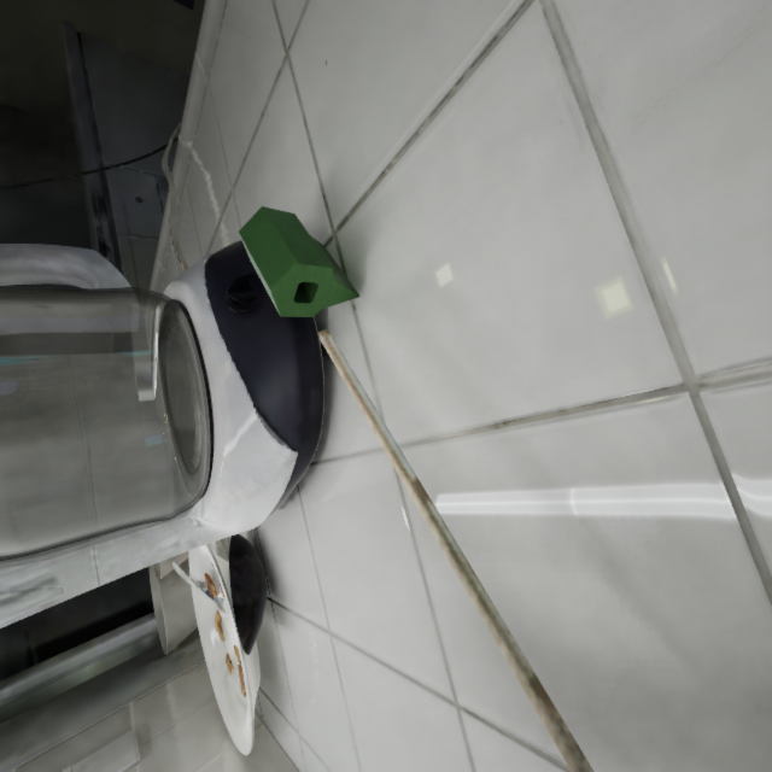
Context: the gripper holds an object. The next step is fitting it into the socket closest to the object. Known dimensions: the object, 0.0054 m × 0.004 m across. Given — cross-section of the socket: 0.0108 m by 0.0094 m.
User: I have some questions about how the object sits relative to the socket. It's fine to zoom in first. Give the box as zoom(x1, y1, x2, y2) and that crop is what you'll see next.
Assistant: zoom(240, 260, 380, 400)
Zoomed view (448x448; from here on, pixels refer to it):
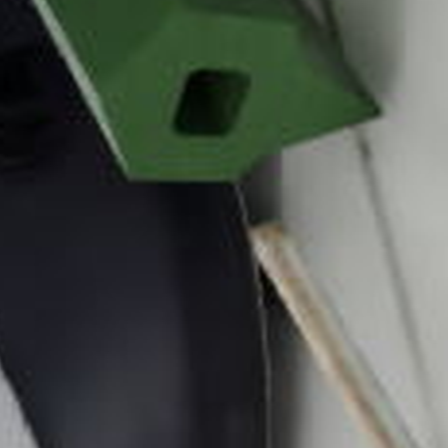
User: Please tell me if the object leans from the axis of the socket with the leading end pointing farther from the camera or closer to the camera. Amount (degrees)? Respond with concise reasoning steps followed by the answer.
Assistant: Leading end at [269, 238]
20 mm back along its center line: [340, 358]
If it were straight, that would be at [342, 359]
The difference has a component of 1.3 px closer to the camera
At about 4.63 px/mm, that's 1.3 / 4.63 = 0.3 mm
Its tail end leans asin(0.3 / 20) = 1° that way, so its leading end points farther from the camera
Answer: 1° farther
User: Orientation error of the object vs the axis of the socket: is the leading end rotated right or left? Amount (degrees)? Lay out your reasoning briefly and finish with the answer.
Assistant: Leading end at [269, 238]
20 mm back along its center line: [340, 358]
If it were straight, that would be at [342, 359]
The difference has a component of 0.8 px left
At about 8.83 px/mm, that's 0.8 / 8.83 = 0.1 mm
Its tail end leans asin(0.1 / 20) = 0° that way
Answer: 0°
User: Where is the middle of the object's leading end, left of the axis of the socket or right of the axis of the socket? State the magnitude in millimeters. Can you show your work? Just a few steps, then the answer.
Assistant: Leading end at [269, 238], socket at [211, 103]
Gap along the axis ≈ 25.5 mm
Pushed straight in, it lands at [190, 105]
Its miss has a component of 19.1 px left
Scale that way ≈ 7.57 px/mm
Offset = 19.1 / 7.57 = 2.5 mm
Answer: 2.5 mm left
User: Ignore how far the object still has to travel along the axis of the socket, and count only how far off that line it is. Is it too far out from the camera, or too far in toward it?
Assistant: Too far in toward the camera, 1.5 mm.
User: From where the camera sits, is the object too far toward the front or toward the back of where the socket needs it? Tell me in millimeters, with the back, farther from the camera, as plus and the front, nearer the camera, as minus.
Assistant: -1.5 mm
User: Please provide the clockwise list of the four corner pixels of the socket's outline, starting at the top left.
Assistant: [190, 66], [255, 72], [230, 137], [167, 134]
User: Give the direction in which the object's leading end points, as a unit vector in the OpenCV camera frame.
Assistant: [-0.48, -0.75, 0.46]
